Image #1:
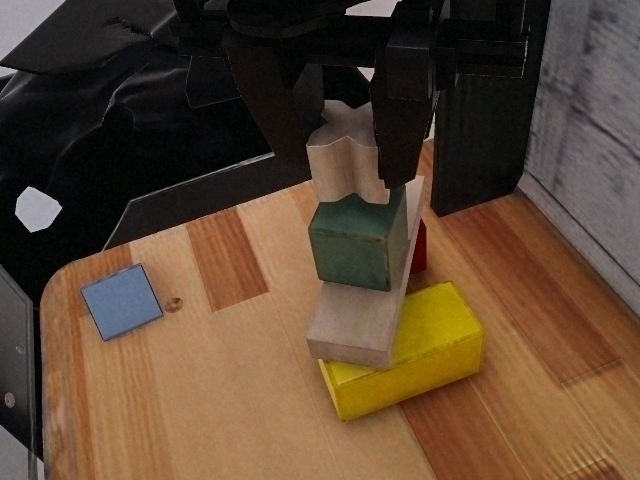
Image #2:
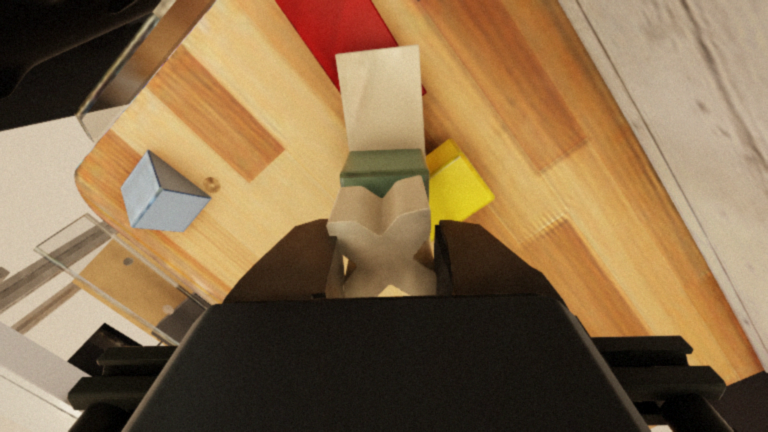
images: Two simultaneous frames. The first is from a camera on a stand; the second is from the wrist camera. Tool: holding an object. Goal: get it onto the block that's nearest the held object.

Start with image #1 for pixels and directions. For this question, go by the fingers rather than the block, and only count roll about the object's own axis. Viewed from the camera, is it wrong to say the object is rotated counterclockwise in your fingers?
No
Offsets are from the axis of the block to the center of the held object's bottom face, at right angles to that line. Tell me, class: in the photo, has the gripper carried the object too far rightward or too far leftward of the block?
It has carried it too far rightward.
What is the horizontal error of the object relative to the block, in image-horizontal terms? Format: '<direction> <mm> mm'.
right 1.2 mm
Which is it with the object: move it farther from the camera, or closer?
Move it closer to the camera, 2.8 mm.
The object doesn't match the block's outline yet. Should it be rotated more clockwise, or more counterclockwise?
It should be rotated more clockwise.
